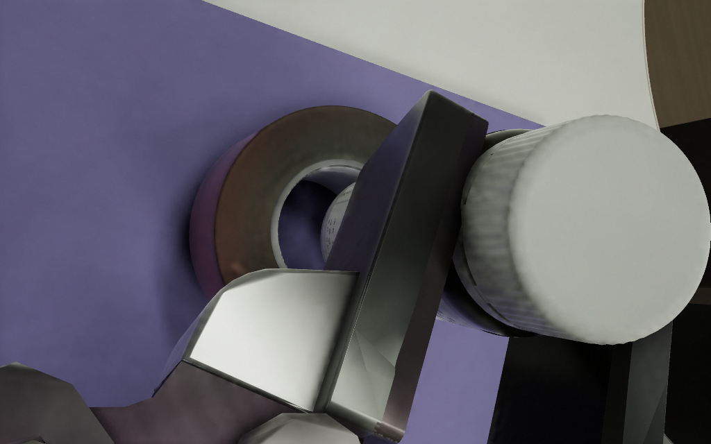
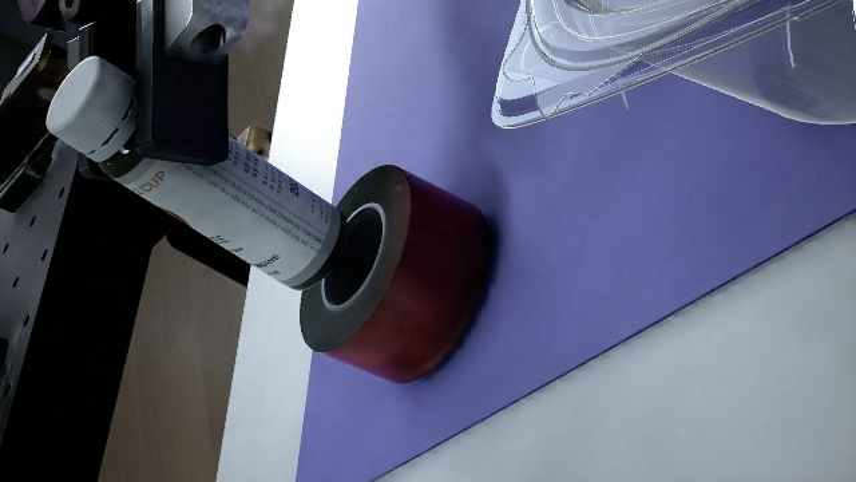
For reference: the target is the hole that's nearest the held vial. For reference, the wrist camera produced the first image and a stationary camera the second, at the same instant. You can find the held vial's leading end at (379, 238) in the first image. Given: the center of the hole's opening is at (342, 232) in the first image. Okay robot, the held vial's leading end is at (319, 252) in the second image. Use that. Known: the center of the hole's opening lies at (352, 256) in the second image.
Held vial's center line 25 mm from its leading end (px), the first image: (421, 237)
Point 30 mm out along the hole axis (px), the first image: (415, 225)
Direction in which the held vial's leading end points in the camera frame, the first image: [-0.24, 0.03, 0.97]
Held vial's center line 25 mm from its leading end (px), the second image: (245, 204)
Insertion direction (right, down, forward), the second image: [0.82, 0.37, 0.45]
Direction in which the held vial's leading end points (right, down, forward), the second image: [0.70, 0.48, 0.53]
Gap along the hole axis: 7.2 mm
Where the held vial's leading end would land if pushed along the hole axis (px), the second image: (343, 262)
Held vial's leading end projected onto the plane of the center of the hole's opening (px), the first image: (363, 239)

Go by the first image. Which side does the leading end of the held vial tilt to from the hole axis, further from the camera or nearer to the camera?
Further

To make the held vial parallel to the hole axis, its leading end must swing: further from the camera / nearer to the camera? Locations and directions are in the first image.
Nearer

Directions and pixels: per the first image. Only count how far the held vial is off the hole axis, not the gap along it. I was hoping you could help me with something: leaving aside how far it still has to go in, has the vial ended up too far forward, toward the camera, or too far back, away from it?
back

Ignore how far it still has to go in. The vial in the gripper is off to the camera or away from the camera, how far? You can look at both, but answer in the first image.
Away from the camera, 4.4 mm.

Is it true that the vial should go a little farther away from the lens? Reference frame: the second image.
No

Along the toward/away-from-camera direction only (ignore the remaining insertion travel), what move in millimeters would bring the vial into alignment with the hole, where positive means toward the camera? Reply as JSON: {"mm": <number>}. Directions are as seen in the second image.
{"mm": 4.0}
